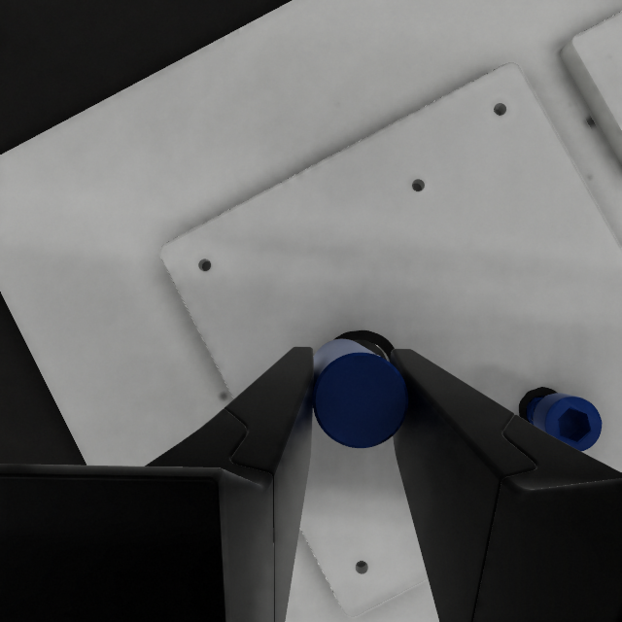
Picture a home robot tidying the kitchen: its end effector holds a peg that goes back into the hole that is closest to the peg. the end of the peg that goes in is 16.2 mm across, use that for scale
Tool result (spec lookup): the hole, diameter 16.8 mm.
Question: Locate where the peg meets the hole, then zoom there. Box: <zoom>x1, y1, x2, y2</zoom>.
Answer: <zoom>280, 260, 440, 420</zoom>
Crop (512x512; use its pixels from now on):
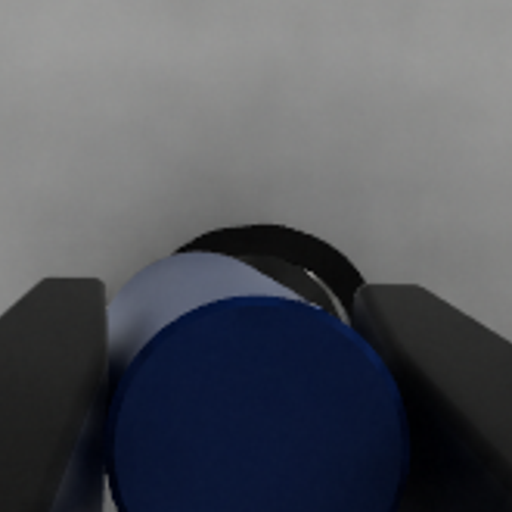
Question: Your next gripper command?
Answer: Shift the peg 5 mm right and 1 mm down in the image. Then push it straight in.
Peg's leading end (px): (197, 351)
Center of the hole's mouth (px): (254, 357)
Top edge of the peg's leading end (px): (197, 251)
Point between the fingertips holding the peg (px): (203, 357)
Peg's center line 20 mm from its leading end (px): (215, 379)
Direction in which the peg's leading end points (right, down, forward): [-0.01, 0.01, 1.00]
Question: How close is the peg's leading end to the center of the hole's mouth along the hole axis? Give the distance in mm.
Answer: Hard to tell when looking along the axis: probably 0 to 7 mm. A side view would settle it.
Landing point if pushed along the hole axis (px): (195, 348)
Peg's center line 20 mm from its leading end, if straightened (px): (206, 371)
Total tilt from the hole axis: 2.5 deg
